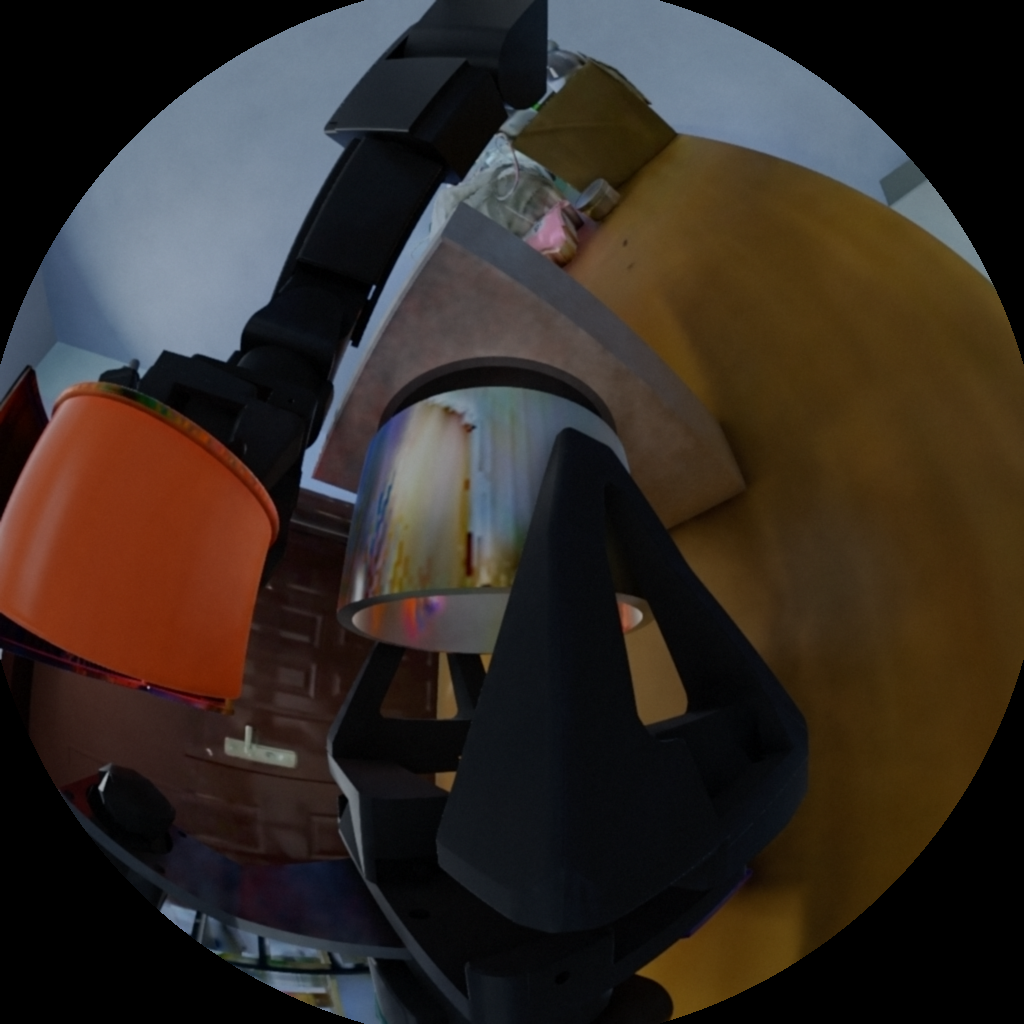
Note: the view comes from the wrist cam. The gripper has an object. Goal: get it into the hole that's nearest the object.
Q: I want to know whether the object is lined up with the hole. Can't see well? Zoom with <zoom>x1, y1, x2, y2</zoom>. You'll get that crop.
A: <zoom>70, 140, 640, 710</zoom>
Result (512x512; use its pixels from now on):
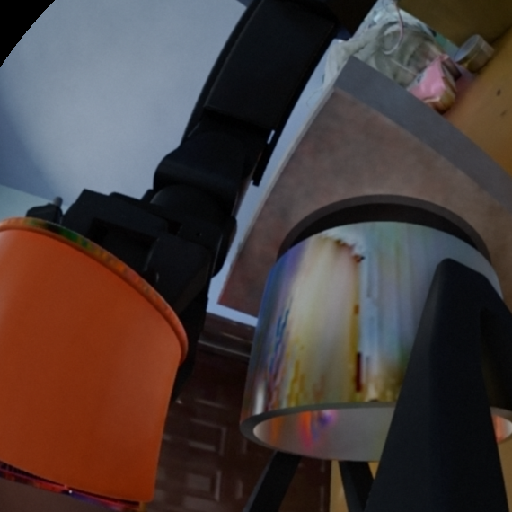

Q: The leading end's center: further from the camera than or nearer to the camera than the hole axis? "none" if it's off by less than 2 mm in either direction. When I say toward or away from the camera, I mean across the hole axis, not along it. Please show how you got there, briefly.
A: Leading end at (382, 311), hole at (383, 283)
Gap along the axis ≈ 22.2 mm
Pushed straight in, it lands at (383, 266)
Its miss has a component of 17.8 px nearer to the camera
Scale that way ≈ 1.6 px/mm
Offset = 17.8 / 1.6 = 11.1 mm
So: Nearer

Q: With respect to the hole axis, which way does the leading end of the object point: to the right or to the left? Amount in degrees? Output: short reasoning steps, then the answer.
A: Leading end at (382, 311)
30 mm back along its center line: (383, 391)
If it were straight, that would be at (381, 390)
The difference has a component of 1.5 px to the right
At about 3.18 px/mm, that's 1.5 / 3.18 = 0.5 mm
Its back end leans asin(0.5 / 30) = 1° that way, so its leading end points to the left
So: 1° left

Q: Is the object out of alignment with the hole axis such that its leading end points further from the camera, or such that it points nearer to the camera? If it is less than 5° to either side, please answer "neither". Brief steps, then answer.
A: If it were straight, the object would be seen about 55° from end-on
It's seen about 56° from end-on
Its back end leans 56 - 55 = 1° further from the camera, so its leading end points nearer to the camera
So: neither

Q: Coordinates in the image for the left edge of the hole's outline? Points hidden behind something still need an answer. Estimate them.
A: (286, 284)

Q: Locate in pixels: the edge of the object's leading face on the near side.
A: (383, 221)

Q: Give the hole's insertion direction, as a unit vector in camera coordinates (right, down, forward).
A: [-0.01, -0.86, 0.52]

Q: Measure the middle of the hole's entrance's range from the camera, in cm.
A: 14.0 cm

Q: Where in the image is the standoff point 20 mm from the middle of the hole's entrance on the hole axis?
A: (382, 323)

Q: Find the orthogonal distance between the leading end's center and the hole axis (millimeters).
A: 11.1
